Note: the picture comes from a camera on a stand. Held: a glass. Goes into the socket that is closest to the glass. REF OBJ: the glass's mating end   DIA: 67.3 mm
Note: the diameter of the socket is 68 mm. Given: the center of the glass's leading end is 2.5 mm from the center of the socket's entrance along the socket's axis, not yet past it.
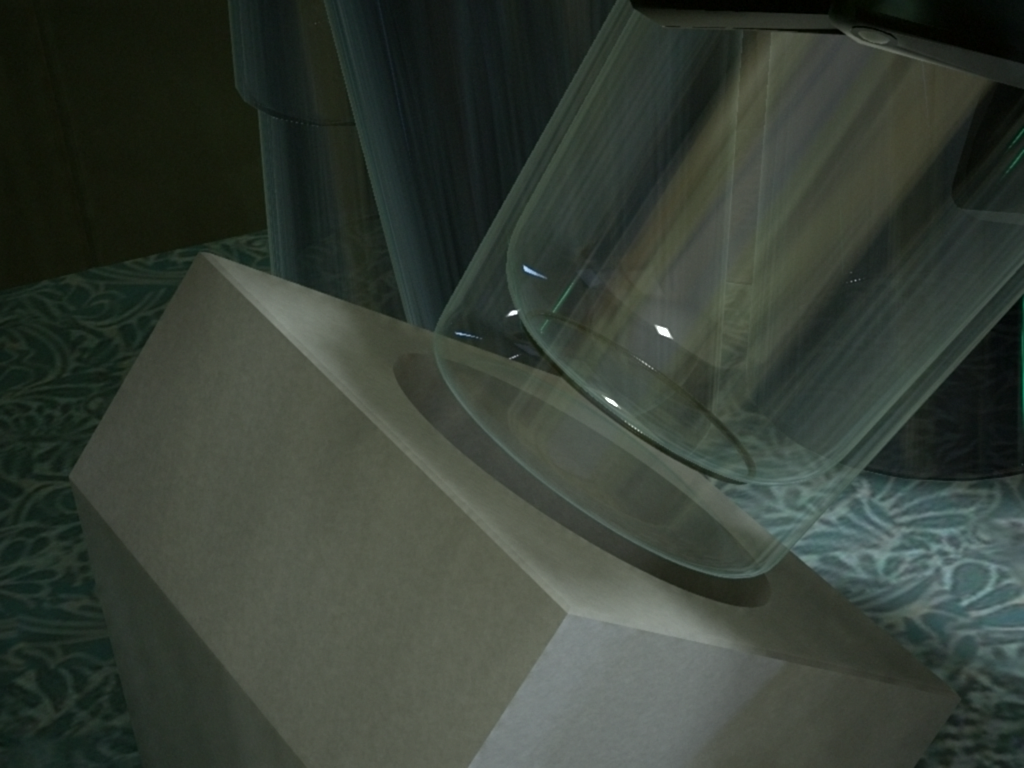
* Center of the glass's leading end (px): (594,459)
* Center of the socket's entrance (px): (583,475)
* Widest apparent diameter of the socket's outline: 445 px
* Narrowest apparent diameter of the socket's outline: 97 px
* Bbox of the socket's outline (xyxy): [394, 353, 771, 607]
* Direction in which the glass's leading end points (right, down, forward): [-0.55, 0.80, 0.25]
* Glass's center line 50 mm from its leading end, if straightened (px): (770,184)
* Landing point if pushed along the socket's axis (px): (585,473)
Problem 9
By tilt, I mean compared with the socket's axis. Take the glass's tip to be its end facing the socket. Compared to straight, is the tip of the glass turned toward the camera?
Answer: No
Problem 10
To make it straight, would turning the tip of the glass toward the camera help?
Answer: Yes
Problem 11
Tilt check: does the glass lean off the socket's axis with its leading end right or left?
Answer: Left
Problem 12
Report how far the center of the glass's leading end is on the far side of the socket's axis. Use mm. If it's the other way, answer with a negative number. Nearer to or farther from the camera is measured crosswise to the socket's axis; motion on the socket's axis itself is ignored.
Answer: 2
